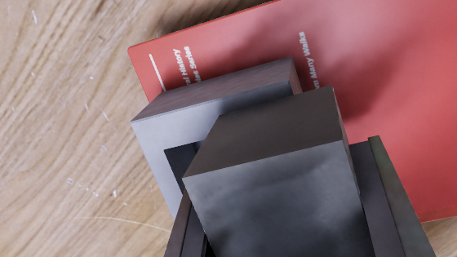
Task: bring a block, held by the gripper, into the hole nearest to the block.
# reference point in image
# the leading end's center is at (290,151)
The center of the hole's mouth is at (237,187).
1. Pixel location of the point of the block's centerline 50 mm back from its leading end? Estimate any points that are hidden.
(284,221)

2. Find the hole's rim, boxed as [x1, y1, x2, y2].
[163, 121, 310, 244]

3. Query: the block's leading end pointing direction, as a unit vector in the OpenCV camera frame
[0.12, -0.30, 0.95]

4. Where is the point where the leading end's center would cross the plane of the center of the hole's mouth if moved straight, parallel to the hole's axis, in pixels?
(291,150)

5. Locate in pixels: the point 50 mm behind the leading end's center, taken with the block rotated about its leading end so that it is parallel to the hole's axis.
(286,223)

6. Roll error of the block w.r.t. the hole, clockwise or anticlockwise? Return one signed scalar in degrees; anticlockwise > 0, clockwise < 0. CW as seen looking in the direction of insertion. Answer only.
1

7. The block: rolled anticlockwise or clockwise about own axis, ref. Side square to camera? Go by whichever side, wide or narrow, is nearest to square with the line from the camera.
Anticlockwise

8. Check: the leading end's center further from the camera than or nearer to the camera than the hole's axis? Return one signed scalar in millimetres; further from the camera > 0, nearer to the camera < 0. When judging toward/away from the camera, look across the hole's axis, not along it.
-26.5

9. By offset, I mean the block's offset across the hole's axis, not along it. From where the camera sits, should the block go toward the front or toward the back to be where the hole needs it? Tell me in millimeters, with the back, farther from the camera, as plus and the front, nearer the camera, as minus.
+26.5 mm

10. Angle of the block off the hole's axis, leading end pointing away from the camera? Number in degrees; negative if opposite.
1

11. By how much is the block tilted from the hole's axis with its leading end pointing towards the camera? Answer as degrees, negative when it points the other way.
-1

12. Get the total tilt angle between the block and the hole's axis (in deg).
1°
